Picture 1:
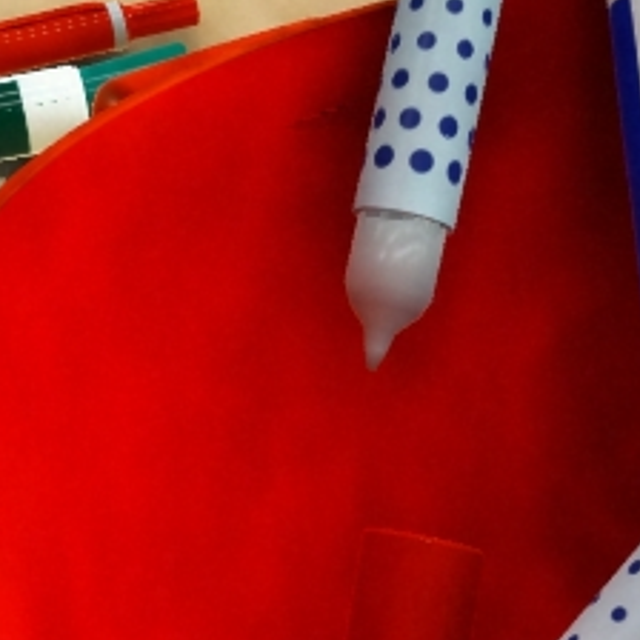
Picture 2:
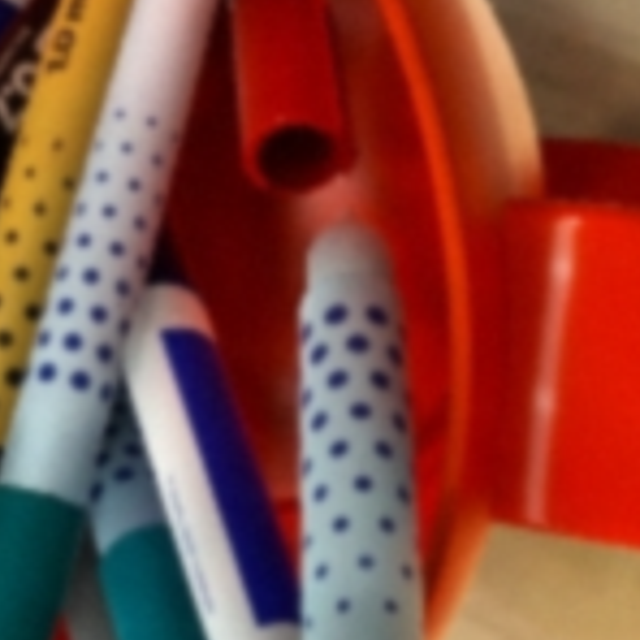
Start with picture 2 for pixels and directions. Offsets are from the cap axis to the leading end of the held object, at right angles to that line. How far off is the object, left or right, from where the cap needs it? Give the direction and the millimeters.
4.8 mm right

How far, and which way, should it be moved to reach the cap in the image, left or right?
4.8 mm left

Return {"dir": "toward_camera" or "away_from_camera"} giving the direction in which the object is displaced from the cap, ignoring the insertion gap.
{"dir": "toward_camera"}

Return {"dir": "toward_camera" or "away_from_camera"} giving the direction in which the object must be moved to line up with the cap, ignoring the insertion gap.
{"dir": "away_from_camera"}

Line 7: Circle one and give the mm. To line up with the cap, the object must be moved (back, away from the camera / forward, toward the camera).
Back, away from the camera, 5.6 mm

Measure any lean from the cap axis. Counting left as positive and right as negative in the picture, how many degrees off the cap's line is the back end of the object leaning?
4°

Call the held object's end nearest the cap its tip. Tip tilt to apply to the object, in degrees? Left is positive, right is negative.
+4°

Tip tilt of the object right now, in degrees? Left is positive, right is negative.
-4°
